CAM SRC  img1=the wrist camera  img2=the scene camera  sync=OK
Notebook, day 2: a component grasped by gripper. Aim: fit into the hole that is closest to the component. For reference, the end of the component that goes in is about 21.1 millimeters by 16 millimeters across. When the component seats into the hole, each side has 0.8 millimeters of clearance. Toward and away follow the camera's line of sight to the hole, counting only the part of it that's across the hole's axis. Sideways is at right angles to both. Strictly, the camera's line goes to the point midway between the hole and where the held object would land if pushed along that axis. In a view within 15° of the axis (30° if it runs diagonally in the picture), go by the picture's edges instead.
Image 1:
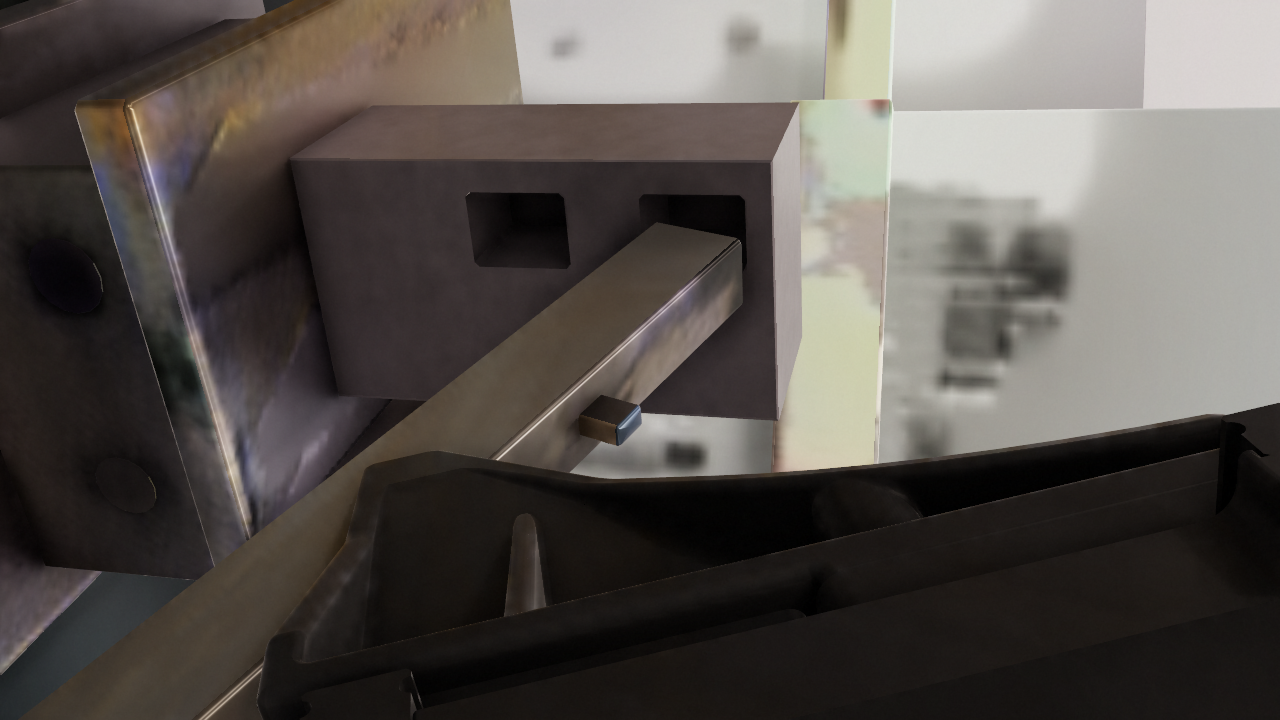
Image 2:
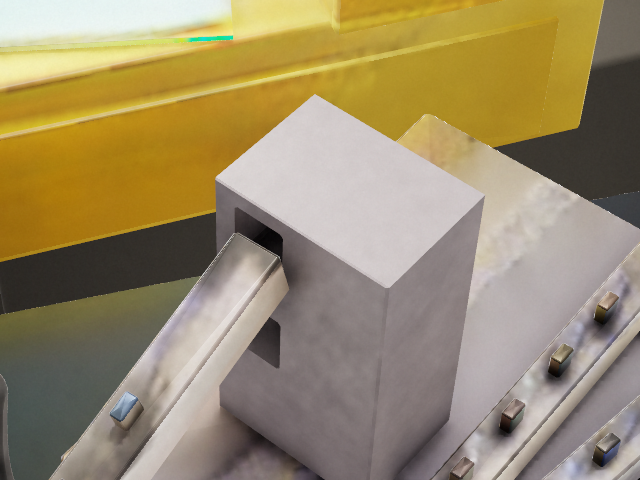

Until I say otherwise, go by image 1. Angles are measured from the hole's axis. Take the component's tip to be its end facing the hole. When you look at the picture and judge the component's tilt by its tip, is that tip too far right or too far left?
The tip is too far right.
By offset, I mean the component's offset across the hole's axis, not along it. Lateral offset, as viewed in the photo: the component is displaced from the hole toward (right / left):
Right
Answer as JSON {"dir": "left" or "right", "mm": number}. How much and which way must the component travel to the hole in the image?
{"dir": "left", "mm": 4}
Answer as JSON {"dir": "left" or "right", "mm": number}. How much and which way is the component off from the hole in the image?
{"dir": "right", "mm": 4}
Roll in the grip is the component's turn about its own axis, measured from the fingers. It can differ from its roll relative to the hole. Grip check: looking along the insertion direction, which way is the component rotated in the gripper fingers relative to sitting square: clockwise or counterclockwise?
Clockwise
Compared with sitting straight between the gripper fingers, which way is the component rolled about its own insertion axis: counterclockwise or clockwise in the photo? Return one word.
clockwise
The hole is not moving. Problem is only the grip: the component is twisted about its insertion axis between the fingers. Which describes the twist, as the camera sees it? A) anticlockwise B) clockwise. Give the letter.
B
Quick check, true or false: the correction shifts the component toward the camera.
True
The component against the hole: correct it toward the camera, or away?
toward the camera
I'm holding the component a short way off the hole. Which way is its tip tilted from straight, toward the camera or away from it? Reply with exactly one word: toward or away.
toward
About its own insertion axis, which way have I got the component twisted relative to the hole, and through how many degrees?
Clockwise, through 2 degrees.
